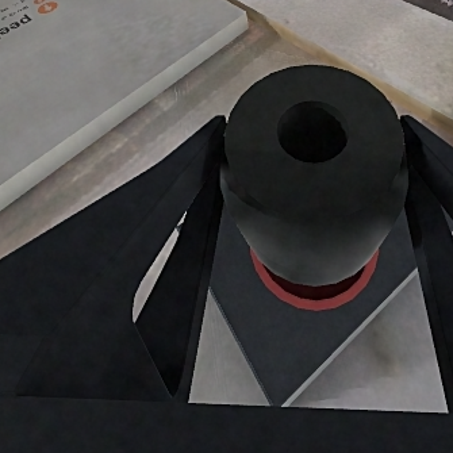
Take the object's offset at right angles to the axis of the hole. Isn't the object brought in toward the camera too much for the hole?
Yes

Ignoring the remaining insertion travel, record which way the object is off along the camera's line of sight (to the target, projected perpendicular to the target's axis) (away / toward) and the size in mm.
Toward, 9.1 mm
